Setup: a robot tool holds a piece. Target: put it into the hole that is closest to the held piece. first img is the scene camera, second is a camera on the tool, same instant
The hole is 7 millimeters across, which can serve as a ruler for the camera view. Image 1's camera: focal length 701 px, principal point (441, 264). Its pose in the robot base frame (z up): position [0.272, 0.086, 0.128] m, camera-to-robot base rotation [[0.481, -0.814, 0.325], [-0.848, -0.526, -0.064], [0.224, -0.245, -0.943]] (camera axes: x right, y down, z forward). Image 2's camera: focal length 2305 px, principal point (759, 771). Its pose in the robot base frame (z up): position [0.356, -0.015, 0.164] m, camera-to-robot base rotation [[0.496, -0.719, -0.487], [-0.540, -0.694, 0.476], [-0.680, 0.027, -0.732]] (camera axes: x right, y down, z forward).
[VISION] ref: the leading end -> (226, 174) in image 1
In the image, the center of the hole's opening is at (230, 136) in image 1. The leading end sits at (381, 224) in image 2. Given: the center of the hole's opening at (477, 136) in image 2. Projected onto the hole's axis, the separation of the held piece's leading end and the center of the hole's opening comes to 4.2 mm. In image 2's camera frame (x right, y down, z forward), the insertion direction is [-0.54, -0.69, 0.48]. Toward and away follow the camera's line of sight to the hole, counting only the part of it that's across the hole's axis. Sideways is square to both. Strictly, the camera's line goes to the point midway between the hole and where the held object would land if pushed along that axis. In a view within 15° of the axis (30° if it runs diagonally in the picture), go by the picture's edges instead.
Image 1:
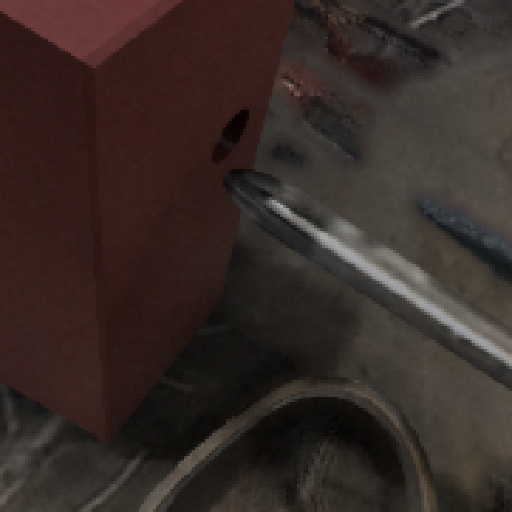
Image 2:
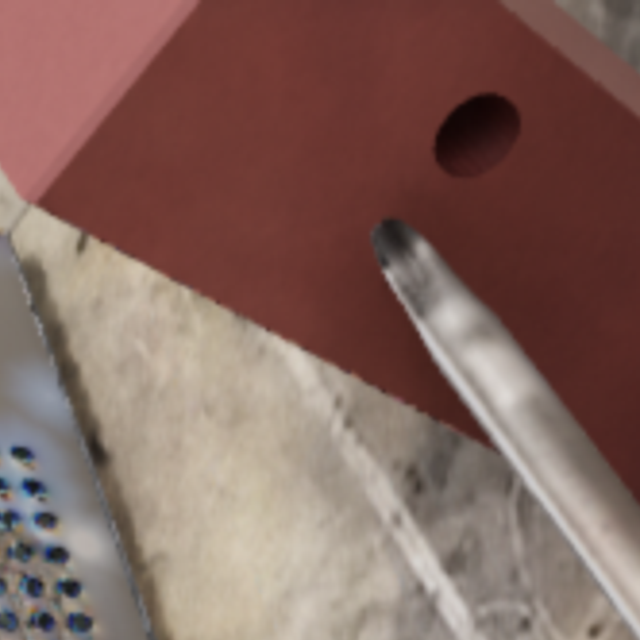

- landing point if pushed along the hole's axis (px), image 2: (354, 191)
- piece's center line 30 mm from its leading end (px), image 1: (485, 343)
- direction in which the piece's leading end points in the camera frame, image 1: [-0.83, -0.55, -0.05]
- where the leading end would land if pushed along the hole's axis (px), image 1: (188, 151)
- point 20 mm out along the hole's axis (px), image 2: (617, 300)
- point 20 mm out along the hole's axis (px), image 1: (386, 233)

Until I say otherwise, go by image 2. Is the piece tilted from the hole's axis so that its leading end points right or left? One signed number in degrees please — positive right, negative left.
2

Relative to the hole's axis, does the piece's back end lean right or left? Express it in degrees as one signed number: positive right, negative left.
-2
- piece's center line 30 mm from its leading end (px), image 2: (587, 506)

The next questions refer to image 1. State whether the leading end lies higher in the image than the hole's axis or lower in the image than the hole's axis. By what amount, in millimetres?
lower, 4 mm
